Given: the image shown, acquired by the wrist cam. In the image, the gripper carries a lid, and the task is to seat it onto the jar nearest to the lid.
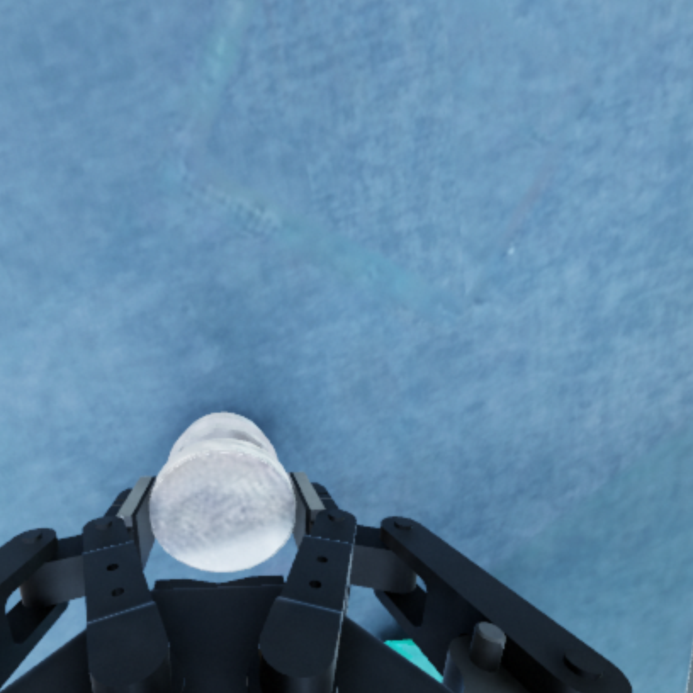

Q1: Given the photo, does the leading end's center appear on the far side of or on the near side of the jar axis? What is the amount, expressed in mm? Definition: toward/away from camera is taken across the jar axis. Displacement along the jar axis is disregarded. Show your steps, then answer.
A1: Leading end at (223, 500), jar at (223, 479)
Gap along the axis ≈ 21.4 mm
Pushed straight on, it lands at (223, 479)
Its miss has a component of 0.3 px to the far side
Scale that way ≈ 1.98 px/mm
Offset = 0.3 / 1.98 = 0.2 mm
Final answer: Far side, 0.2 mm

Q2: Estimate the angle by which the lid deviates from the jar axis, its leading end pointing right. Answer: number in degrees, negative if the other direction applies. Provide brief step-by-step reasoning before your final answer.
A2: Leading end at (223, 500)
10 mm back along its center line: (223, 514)
If it were straight, that would be at (223, 512)
The difference has a component of 0.1 px right
At about 2.62 px/mm, that's 0.1 / 2.62 = 0.0 mm
Its back end leans asin(0.0 / 10) = 0° that way
Final answer: 0

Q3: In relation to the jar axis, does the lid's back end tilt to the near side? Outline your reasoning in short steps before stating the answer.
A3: Leading end at (223, 500)
10 mm back along its center line: (223, 514)
If it were straight, that would be at (223, 512)
The difference has a component of 2.7 px to the far side
At about 2.34 px/mm, that's 2.7 / 2.34 = 1.2 mm
Its back end leans asin(1.2 / 10) = 7° that way, so its leading end points to the near side
Final answer: No

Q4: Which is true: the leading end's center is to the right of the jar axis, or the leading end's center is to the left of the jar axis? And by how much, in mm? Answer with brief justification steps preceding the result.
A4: Leading end at (223, 500), jar at (223, 479)
Gap along the axis ≈ 21.4 mm
Pushed straight on, it lands at (223, 479)
Its miss has a component of 0.4 px right
Scale that way ≈ 2.15 px/mm
Offset = 0.4 / 2.15 = 0.2 mm
Final answer: Right, 0.2 mm
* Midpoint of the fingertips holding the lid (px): (223, 497)
